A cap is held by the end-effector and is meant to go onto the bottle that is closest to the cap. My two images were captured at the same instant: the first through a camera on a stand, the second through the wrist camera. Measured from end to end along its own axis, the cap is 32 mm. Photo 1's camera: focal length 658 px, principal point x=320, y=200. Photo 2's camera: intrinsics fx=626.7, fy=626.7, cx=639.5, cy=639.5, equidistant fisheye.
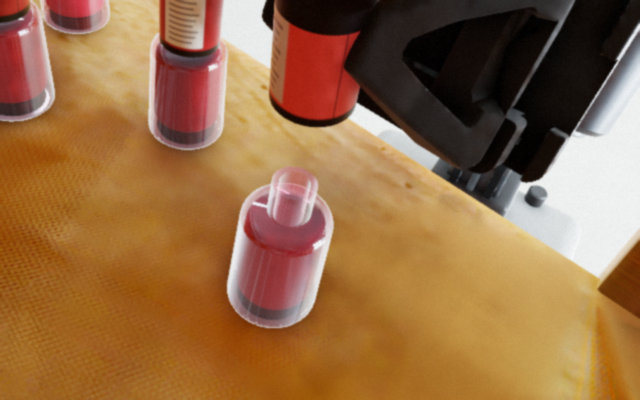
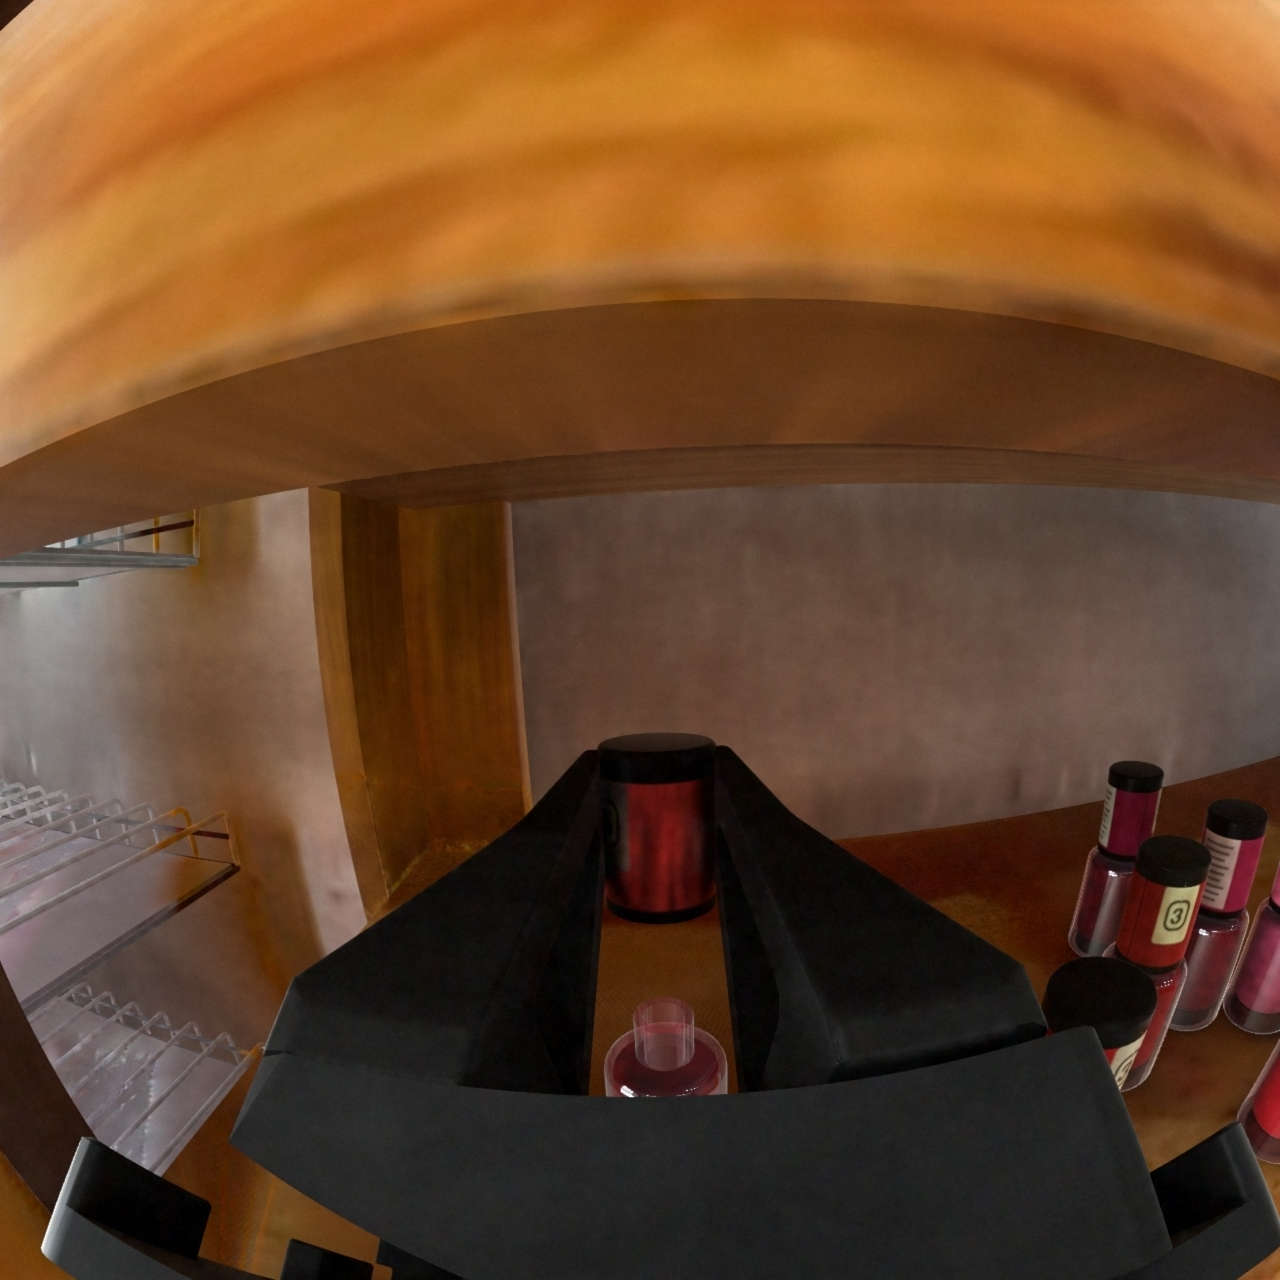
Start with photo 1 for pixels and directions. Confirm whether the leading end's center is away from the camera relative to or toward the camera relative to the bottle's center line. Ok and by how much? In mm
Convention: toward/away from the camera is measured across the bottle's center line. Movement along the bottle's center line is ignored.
away, 0.5 mm
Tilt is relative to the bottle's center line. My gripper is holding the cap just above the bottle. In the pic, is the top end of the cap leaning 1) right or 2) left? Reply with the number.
2
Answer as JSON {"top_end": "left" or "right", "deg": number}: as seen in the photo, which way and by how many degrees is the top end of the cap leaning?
{"top_end": "left", "deg": 3}
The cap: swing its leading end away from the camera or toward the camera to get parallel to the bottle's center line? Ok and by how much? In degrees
toward, 4 deg
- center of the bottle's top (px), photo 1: x=295, y=182
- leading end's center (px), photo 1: x=312, y=96
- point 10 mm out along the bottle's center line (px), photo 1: x=300, y=156
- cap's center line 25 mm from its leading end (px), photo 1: x=325, y=9
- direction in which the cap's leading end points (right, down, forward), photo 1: [-0.11, 0.63, 0.77]
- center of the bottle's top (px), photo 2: x=663, y=1015
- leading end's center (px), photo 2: x=660, y=899
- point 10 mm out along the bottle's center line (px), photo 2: x=661, y=979
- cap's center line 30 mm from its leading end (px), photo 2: x=656, y=750
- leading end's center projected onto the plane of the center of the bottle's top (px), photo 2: x=665, y=1015
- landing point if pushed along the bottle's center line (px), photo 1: x=294, y=181
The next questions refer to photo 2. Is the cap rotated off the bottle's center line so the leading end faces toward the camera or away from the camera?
toward
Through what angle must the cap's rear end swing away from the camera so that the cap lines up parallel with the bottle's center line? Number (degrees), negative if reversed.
-5
